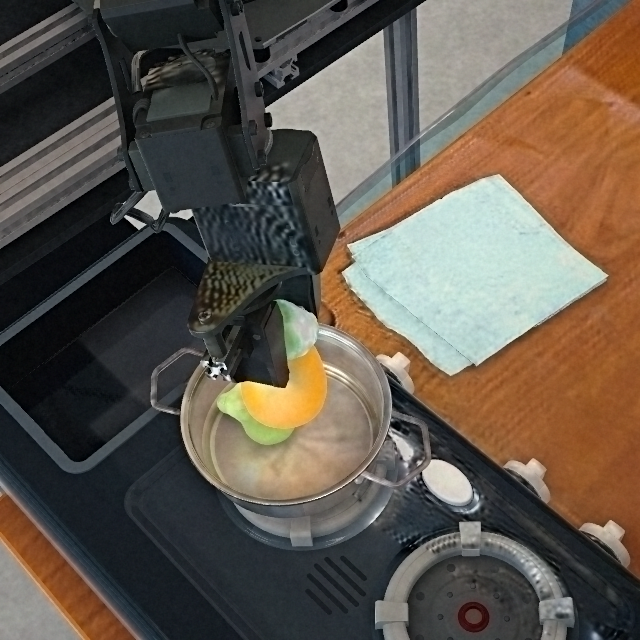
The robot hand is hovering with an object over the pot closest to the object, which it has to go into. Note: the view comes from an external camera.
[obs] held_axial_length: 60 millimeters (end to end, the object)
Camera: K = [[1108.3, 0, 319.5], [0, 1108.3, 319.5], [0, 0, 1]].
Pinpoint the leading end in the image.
[284, 397]
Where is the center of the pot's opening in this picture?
[284, 407]
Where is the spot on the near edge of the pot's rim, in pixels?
[305, 497]
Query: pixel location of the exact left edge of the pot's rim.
[185, 430]
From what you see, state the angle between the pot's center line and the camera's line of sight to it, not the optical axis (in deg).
31°
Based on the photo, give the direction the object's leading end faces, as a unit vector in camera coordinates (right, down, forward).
[0.01, 0.66, 0.75]
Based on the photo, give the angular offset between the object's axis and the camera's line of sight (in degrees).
37°
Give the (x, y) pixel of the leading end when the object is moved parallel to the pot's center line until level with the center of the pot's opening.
[287, 408]
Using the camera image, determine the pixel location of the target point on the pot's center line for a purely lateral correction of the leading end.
[282, 397]
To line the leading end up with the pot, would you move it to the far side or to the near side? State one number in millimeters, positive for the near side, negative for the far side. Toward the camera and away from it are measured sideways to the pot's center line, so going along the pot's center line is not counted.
-0.5
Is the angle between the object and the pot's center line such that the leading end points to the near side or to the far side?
near side
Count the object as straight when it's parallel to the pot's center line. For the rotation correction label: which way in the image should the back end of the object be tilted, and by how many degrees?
Left, 6°
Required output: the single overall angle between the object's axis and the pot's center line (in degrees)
7°
